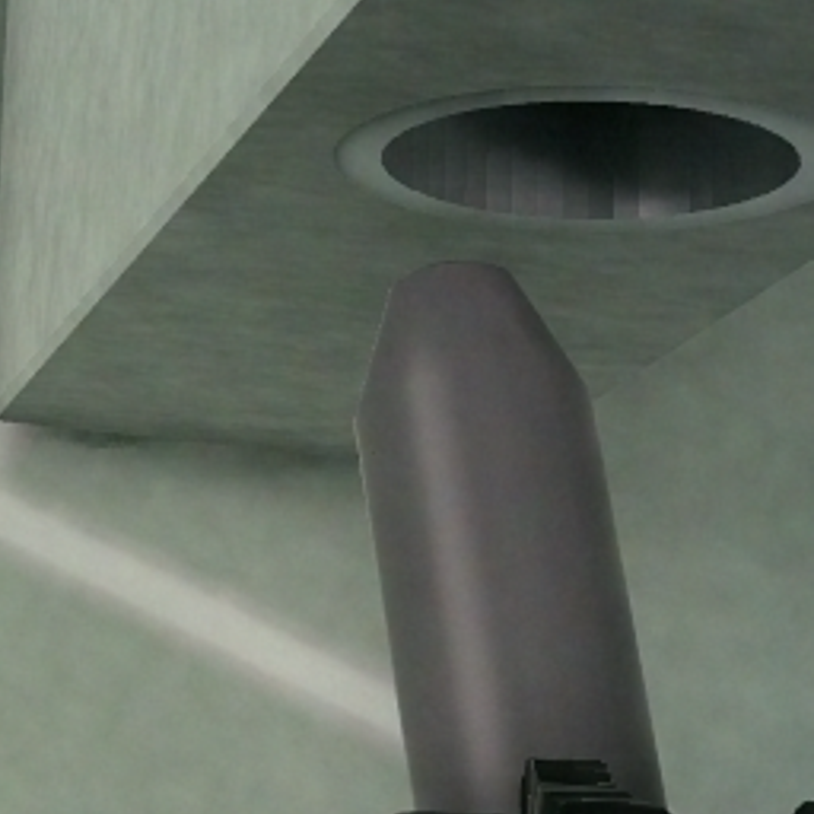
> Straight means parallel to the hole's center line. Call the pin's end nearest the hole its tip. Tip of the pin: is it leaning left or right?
Left.
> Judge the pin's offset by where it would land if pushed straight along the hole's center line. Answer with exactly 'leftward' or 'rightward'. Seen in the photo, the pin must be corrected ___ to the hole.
rightward
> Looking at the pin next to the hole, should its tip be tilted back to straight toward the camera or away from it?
Its tip should be tilted back toward the camera.
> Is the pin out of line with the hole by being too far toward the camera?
No
